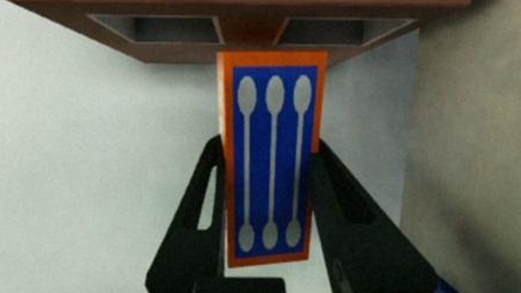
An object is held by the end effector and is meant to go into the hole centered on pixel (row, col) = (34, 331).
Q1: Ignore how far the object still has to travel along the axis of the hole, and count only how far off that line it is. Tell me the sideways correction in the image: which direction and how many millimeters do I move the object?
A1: Right, 25.1 mm
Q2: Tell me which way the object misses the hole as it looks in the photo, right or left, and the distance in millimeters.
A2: Left, 25.1 millimeters
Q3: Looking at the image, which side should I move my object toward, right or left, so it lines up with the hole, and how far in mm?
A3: Right, 25.1 mm
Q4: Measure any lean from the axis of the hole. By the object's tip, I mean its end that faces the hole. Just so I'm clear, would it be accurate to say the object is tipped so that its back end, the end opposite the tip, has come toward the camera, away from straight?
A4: No
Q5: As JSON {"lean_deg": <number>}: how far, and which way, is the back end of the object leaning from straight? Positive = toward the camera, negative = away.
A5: {"lean_deg": -10}
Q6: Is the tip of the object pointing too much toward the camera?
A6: Yes
